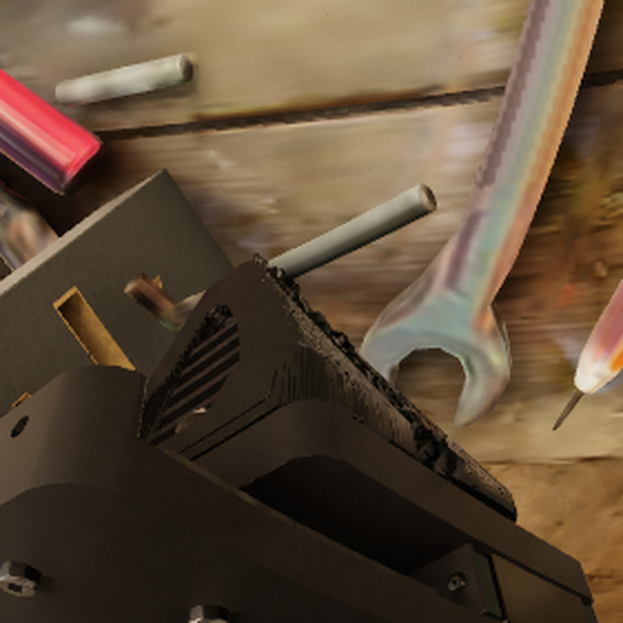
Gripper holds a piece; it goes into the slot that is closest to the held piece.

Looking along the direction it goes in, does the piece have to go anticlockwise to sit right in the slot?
No

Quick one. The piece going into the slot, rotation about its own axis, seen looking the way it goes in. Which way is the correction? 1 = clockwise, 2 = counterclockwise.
1

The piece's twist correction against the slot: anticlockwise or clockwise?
The twist correction is clockwise.

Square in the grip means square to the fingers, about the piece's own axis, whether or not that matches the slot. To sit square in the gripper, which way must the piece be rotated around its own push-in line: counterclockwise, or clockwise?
It must be rotated counterclockwise, by 4 degrees.

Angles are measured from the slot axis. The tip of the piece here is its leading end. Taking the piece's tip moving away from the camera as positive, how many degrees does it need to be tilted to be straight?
-7°

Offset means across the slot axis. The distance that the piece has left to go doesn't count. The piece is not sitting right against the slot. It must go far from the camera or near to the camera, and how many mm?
Near to the camera, by 7.3 mm.
